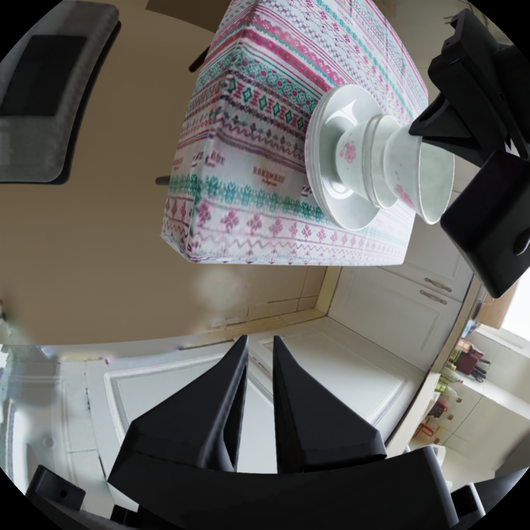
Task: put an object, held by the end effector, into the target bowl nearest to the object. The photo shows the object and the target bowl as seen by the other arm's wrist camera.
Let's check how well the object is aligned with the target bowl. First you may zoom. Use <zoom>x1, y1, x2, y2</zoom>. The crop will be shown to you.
<zoom>340, 80, 500, 240</zoom>
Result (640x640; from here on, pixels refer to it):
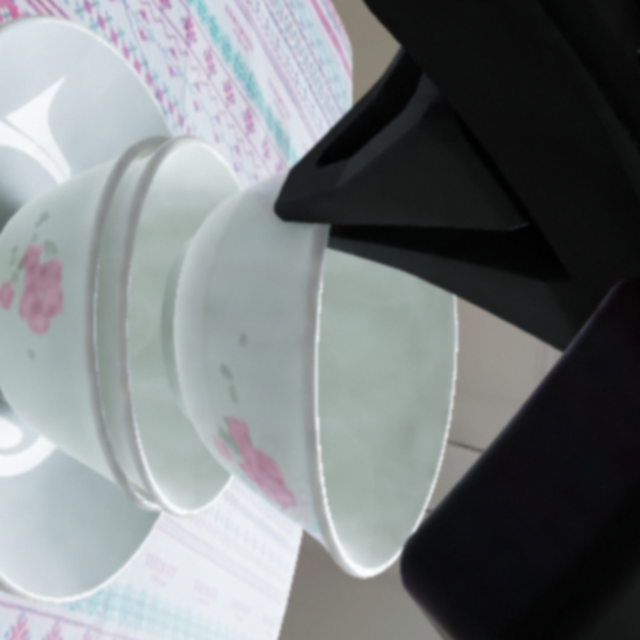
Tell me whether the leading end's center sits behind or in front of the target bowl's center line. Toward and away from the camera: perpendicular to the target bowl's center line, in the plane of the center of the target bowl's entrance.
In front
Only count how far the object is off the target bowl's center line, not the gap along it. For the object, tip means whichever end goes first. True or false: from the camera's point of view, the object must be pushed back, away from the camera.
True
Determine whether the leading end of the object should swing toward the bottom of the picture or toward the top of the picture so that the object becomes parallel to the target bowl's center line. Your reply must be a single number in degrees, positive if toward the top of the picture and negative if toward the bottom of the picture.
0
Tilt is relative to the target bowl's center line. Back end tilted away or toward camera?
toward
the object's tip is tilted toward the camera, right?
no
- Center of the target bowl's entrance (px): (207, 329)
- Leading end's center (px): (214, 330)
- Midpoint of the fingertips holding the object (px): (294, 206)
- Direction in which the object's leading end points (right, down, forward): [-0.48, -0.36, 0.80]
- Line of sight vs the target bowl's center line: 68 deg
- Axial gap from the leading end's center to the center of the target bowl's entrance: 5 mm
